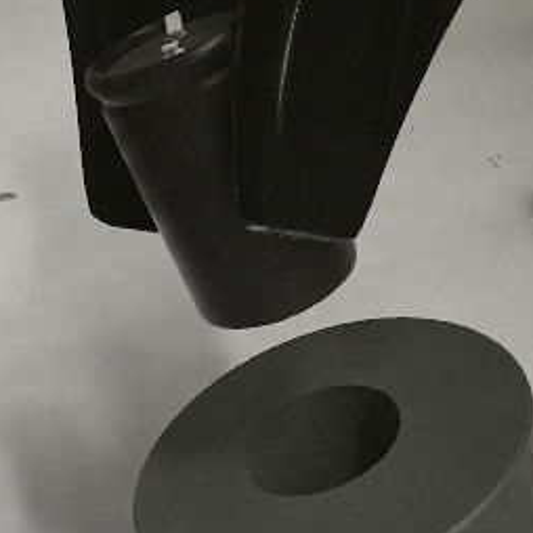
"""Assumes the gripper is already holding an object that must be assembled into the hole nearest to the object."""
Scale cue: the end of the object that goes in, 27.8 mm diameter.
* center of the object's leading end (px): (277, 282)
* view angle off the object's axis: 63°

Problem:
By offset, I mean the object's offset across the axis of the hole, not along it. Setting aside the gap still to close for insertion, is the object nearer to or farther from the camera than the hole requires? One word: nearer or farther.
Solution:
farther
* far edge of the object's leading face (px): (262, 249)
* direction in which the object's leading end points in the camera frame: [0.40, 0.82, 0.41]
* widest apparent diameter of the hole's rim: 166 px
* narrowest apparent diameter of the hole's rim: 98 px
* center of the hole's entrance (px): (319, 437)
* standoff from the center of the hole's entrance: 29.6 mm
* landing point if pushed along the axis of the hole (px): (338, 421)

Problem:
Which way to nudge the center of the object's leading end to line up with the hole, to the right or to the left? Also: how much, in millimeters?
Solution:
left, 4.1 mm

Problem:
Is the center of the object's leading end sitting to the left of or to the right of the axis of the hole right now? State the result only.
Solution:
right
